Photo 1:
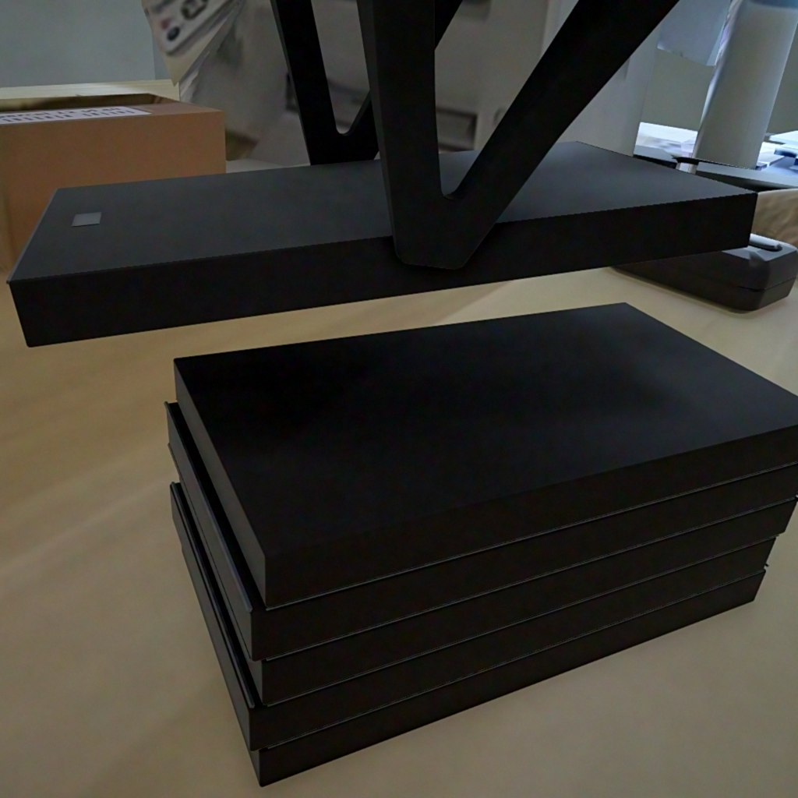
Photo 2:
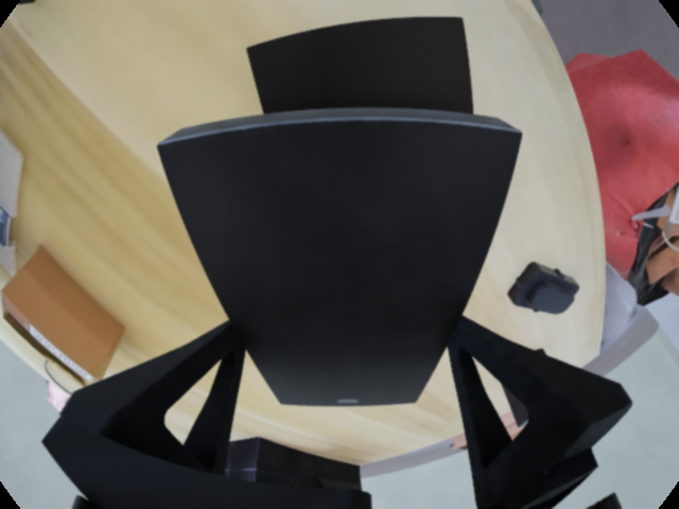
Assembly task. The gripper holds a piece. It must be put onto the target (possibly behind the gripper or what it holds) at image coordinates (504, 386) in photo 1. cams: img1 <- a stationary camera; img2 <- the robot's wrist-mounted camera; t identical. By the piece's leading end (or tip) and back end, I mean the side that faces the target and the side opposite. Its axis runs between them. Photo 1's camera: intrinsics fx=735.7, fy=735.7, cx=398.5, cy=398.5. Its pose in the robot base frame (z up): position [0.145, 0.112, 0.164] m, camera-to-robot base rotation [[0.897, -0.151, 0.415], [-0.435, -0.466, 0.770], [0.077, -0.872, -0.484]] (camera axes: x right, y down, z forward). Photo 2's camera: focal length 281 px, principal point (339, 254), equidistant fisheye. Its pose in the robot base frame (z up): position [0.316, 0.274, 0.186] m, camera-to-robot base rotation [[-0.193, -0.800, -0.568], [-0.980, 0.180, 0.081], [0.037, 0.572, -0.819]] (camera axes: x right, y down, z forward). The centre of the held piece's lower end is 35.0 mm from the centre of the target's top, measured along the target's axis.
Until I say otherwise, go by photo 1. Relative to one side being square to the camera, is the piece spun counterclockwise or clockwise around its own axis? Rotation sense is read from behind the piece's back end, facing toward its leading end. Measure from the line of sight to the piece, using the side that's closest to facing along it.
Counterclockwise
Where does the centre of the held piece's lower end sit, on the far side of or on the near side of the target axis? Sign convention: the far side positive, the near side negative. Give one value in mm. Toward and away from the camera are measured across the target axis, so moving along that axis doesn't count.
8.6
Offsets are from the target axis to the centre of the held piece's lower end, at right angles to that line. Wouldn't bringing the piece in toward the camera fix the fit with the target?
Yes
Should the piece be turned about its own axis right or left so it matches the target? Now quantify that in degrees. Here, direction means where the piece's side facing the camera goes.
9° right
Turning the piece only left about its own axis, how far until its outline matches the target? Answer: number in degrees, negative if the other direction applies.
-9
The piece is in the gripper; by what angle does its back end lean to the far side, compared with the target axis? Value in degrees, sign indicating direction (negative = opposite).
1
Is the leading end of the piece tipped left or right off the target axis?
Right
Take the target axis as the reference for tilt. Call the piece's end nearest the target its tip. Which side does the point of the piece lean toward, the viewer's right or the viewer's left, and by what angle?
The viewer's right, 7°
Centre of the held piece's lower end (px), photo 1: (378, 240)
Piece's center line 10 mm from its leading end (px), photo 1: (376, 203)
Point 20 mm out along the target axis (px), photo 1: (516, 320)
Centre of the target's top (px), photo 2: (388, 205)
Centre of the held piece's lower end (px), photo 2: (345, 315)
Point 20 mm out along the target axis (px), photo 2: (397, 227)
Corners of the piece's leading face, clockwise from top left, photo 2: (180, 128), (498, 117), (414, 384), (282, 386)
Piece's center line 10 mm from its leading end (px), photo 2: (345, 334)
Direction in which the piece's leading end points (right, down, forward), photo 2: [0.01, -0.66, 0.76]
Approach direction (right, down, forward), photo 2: [-0.04, -0.57, 0.82]
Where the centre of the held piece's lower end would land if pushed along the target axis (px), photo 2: (341, 265)
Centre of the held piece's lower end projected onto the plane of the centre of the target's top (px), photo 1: (371, 358)
